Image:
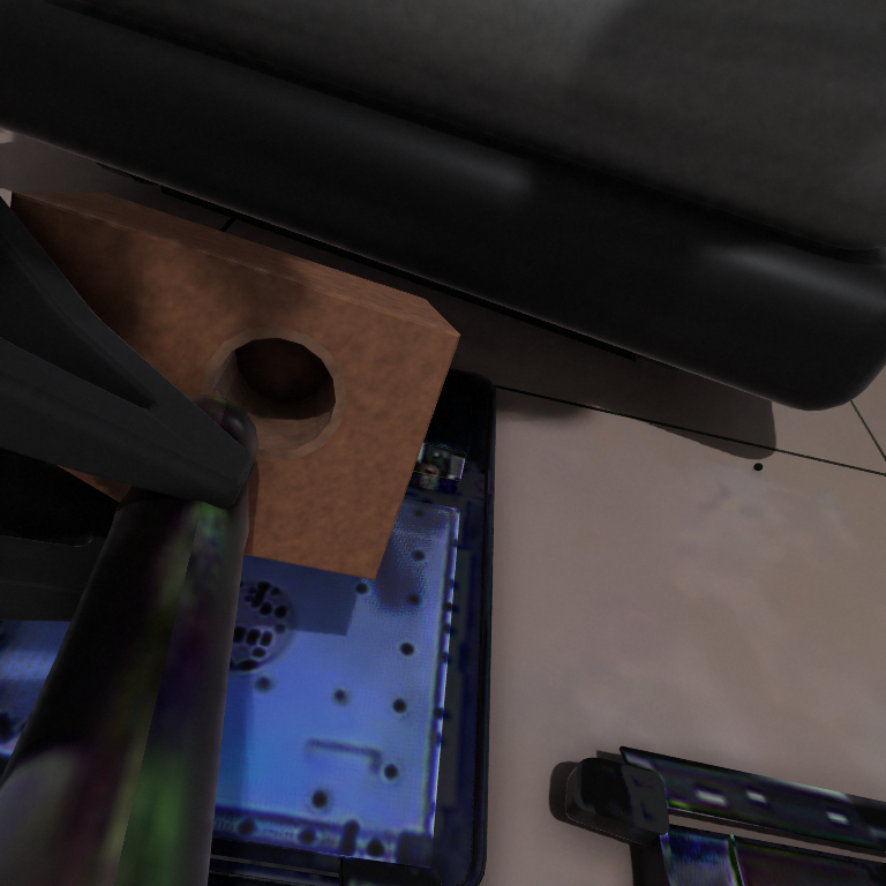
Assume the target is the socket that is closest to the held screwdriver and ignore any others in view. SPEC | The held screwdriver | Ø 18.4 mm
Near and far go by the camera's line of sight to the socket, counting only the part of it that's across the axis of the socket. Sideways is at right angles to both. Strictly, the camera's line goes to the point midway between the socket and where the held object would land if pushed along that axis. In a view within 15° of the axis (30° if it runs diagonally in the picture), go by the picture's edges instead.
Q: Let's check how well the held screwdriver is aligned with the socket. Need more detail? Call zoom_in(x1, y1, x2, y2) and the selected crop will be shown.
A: zoom_in(0, 360, 390, 750)
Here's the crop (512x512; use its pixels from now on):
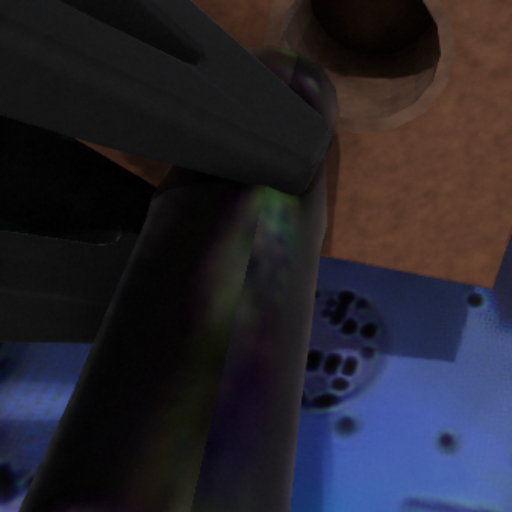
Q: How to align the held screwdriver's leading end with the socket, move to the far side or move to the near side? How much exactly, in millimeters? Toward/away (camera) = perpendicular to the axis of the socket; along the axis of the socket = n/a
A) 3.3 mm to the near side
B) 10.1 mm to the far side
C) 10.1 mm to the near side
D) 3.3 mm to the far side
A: C
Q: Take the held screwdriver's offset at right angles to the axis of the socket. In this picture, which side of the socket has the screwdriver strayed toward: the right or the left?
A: It has strayed toward the left.
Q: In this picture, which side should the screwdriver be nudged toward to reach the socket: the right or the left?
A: It should be nudged toward the right.
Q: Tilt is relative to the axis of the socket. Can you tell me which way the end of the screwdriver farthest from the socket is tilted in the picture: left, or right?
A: Right
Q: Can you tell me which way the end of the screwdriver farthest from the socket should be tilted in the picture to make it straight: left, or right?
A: Left
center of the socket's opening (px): (361, 48)
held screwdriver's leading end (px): (270, 106)
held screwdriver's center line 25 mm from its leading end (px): (249, 186)
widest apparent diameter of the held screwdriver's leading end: 139 px
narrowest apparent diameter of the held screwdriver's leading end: 119 px
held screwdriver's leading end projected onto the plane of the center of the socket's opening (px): (280, 86)
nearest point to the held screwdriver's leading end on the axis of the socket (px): (357, 65)
